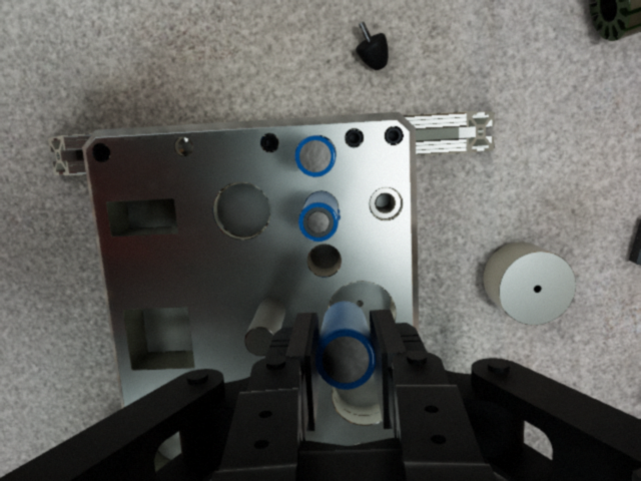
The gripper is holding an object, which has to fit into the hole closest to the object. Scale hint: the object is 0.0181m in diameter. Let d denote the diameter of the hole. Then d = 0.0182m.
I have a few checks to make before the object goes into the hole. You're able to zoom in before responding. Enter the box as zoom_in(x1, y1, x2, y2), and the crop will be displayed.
zoom_in(130, 191, 420, 481)
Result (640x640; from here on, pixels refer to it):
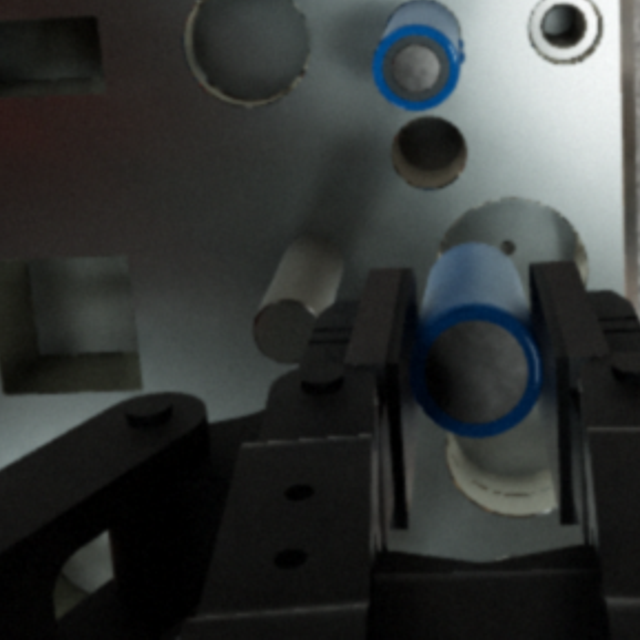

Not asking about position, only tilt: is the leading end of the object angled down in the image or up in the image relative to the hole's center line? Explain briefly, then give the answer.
Leading end at (473, 288)
50 mm back along its center line: (475, 348)
If it were straight, that would be at (483, 412)
The difference has a component of 60.9 px up in the image
At about 6.33 px/mm, that's 60.9 / 6.33 = 9.6 mm
Its tail end leans asin(9.6 / 50) = 11° that way, so its leading end points down in the image
Answer: down

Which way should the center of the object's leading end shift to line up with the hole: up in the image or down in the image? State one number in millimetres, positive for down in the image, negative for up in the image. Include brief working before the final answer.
Leading end at (473, 288), hole at (429, 153)
Gap along the axis ≈ 66.3 mm
Pushed straight in, it lands at (466, 194)
Its miss has a component of 40.7 px down in the image
Scale that way ≈ 3.79 px/mm
Offset = 40.7 / 3.79 = 10.7 mm
Answer: -10.7

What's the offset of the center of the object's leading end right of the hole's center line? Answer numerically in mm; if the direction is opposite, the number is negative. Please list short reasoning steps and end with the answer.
Leading end at (473, 288), hole at (429, 153)
Gap along the axis ≈ 66.3 mm
Pushed straight in, it lands at (466, 194)
Its miss has a component of 37.7 px right
Scale that way ≈ 3.92 px/mm
Offset = 37.7 / 3.92 = 9.6 mm
Answer: 9.6
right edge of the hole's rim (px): (465, 153)
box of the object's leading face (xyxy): [427, 241, 520, 335]
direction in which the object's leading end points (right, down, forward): [0.05, 0.00, 1.00]
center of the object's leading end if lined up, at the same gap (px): (424, 235)
